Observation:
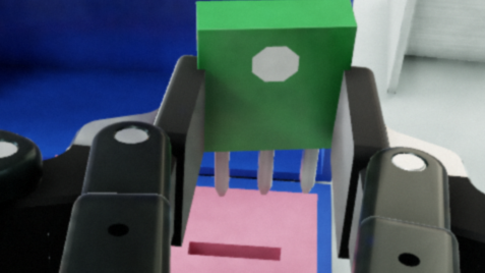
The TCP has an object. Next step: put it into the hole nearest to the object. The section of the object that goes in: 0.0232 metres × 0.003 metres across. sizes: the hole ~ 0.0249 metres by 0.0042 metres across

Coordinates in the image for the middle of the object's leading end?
(263, 193)
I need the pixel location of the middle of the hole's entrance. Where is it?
(234, 251)
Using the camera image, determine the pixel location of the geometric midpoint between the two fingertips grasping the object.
(272, 102)
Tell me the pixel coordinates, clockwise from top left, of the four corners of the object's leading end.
(217, 192), (308, 188), (309, 195), (218, 198)
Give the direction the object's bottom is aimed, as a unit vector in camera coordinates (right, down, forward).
[-0.02, 0.72, 0.69]
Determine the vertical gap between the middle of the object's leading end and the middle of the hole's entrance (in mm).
30 mm
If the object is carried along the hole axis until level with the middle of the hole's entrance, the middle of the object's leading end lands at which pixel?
(260, 260)
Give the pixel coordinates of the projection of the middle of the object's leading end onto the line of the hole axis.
(235, 183)
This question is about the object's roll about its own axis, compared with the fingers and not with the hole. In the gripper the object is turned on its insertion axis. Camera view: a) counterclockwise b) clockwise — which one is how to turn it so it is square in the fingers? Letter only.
b
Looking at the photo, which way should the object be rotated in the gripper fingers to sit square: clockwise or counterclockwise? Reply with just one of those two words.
clockwise
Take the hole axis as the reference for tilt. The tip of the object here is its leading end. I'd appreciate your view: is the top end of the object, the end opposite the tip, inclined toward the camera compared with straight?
No
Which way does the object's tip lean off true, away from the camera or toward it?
Toward
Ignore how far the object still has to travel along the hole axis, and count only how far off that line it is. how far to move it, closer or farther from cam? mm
farther, 3 mm
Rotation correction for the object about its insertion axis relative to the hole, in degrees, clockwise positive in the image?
+8
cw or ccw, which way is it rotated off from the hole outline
ccw
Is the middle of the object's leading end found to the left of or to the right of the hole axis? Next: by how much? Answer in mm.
Right, 7 mm
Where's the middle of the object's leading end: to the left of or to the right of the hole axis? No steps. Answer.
Right
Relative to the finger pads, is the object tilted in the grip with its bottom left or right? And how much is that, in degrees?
Right, 1 degree
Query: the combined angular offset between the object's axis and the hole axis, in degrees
3 degrees
